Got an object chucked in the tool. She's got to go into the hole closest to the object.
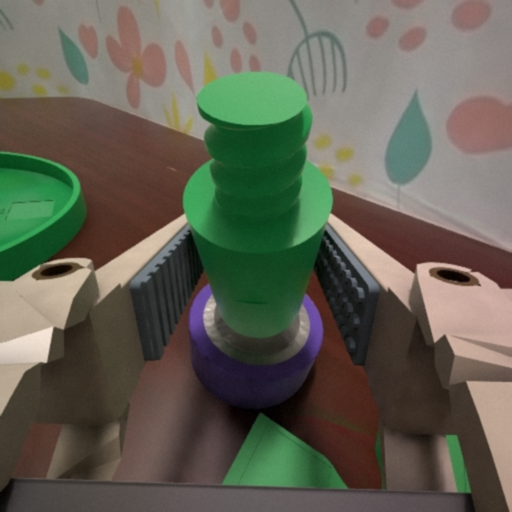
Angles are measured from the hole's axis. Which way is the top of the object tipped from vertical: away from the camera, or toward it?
toward

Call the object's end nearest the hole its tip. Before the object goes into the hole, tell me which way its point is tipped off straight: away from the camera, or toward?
Away

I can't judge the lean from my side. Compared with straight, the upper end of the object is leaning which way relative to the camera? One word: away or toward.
toward

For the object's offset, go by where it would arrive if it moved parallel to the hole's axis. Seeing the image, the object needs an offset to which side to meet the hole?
The right

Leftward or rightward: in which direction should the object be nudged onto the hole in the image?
Rightward

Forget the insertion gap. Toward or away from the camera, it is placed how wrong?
Too far away from the camera

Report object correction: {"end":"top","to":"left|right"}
{"end":"top","to":"right"}
